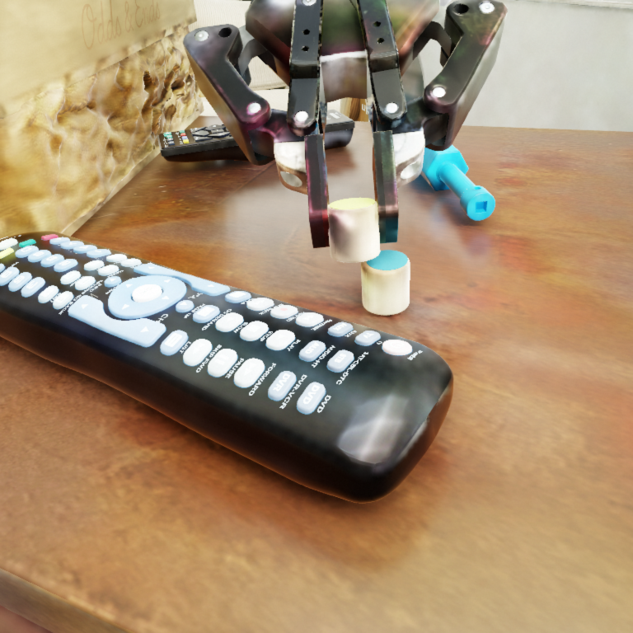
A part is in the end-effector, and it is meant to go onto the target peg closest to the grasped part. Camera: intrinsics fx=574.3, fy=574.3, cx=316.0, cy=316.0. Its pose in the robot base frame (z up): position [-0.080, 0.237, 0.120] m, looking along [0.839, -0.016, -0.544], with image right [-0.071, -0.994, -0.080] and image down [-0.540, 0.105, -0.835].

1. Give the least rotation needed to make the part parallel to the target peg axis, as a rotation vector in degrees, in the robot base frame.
[0, -8, 0]
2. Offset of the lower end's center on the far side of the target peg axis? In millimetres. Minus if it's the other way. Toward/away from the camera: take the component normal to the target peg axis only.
0.7
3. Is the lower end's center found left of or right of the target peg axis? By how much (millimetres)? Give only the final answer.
10.9 mm left
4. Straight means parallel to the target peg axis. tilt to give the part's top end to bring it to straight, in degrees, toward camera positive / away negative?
+8°
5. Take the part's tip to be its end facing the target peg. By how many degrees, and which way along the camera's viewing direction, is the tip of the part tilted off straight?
8° toward the camera
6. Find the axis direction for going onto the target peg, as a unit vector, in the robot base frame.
[0.00, 0.00, -1.00]
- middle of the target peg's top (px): [385, 260]
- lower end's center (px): [355, 254]
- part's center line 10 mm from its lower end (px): [353, 228]
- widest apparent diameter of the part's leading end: 50 px
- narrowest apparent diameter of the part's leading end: 16 px
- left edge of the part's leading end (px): [330, 256]
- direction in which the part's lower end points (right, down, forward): [0.09, 0.90, 0.42]
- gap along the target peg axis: 2.5 mm
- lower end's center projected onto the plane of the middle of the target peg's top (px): [355, 260]
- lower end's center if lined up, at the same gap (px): [385, 254]
